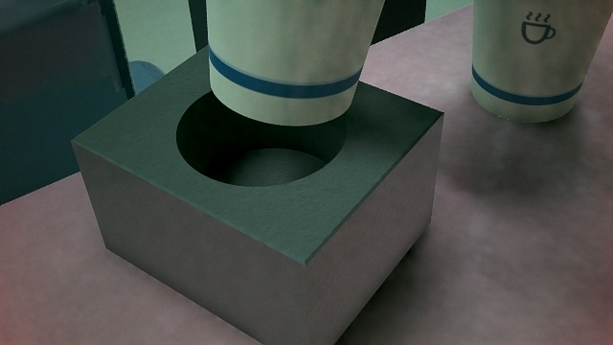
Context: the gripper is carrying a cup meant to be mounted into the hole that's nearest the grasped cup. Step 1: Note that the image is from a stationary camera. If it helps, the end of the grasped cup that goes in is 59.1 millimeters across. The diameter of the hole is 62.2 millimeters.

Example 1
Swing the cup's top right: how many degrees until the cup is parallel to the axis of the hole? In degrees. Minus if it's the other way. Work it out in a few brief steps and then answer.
Leading end at [281, 87]
30 mm back along its center line: [292, 10]
If it were straight, that would be at [277, 13]
The difference has a component of 15.7 px right
At about 2.98 px/mm, that's 15.7 / 2.98 = 5.3 mm
Its top leans asin(5.3 / 30) = 10° that way, so its leading end points left
=> -10

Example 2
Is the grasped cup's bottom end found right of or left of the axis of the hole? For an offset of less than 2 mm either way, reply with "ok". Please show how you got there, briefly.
Leading end at [281, 87], hole at [262, 127]
Gap along the axis ≈ 10.4 mm
Pushed straight in, it lands at [283, 109]
Its miss has a component of 22.5 px right
Scale that way ≈ 2.73 px/mm
Offset = 22.5 / 2.73 = 8.2 mm
=> Right

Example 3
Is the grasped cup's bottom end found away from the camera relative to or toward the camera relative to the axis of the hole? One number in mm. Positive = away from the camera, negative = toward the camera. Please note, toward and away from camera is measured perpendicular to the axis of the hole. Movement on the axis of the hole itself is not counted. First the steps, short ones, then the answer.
Leading end at [281, 87], hole at [262, 127]
Gap along the axis ≈ 10.4 mm
Pushed straight in, it lands at [283, 109]
Its miss has a component of 15.7 px away from the camera
Scale that way ≈ 1.69 px/mm
Offset = 15.7 / 1.69 = 9.3 mm
=> 9.3

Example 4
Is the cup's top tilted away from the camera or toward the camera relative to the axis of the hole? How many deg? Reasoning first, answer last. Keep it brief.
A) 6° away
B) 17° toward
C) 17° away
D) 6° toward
Leading end at [281, 87]
30 mm back along its center line: [292, 10]
If it were straight, that would be at [277, 13]
The difference has a component of 4.4 px away from the camera
At about 1.53 px/mm, that's 4.4 / 1.53 = 2.9 mm
Its top leans asin(2.9 / 30) = 6° that way, so its leading end points toward the camera
=> A

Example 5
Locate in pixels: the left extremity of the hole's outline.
[176, 133]

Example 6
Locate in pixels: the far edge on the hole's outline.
[259, 77]

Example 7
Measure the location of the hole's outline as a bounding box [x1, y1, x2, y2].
[176, 77, 348, 186]

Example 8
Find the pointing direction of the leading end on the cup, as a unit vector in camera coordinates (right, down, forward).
[-0.14, 0.80, 0.59]

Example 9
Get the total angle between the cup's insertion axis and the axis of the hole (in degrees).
12
